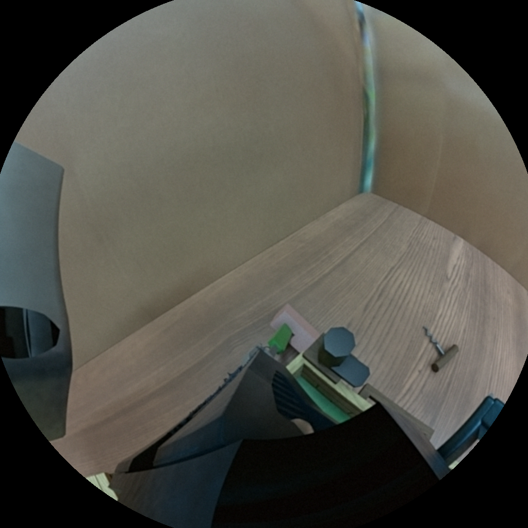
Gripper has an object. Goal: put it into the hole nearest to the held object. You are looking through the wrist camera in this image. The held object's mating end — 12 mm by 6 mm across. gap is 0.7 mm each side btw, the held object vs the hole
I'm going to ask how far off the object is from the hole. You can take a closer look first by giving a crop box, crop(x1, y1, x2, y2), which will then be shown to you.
crop(260, 270, 360, 370)
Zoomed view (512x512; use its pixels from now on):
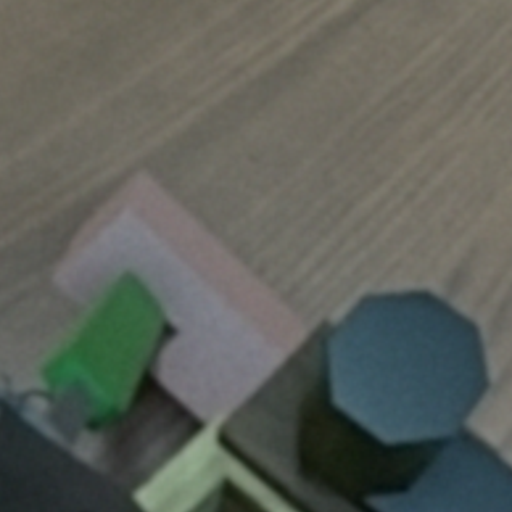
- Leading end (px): (137, 298)
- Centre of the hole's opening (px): (144, 322)
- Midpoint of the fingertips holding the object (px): (7, 489)
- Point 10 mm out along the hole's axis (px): (140, 337)
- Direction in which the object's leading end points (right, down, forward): [0.24, 0.11, 0.96]
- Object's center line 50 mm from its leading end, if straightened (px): (114, 390)
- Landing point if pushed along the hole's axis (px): (138, 293)

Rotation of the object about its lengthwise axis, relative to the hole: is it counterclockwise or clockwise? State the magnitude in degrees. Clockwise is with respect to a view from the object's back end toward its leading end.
Clockwise, 6 degrees

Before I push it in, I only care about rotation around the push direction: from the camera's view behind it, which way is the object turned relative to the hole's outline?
Clockwise

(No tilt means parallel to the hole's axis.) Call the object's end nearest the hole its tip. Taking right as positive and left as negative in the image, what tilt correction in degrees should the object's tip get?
-4°

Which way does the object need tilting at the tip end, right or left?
Left

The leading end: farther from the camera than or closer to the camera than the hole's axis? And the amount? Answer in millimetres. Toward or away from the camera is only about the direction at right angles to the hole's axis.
Closer, 5.7 mm

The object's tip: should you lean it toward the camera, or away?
toward

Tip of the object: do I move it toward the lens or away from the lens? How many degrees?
Toward the lens, 3°

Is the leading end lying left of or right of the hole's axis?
Left

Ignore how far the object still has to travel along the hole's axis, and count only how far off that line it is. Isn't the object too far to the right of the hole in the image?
No
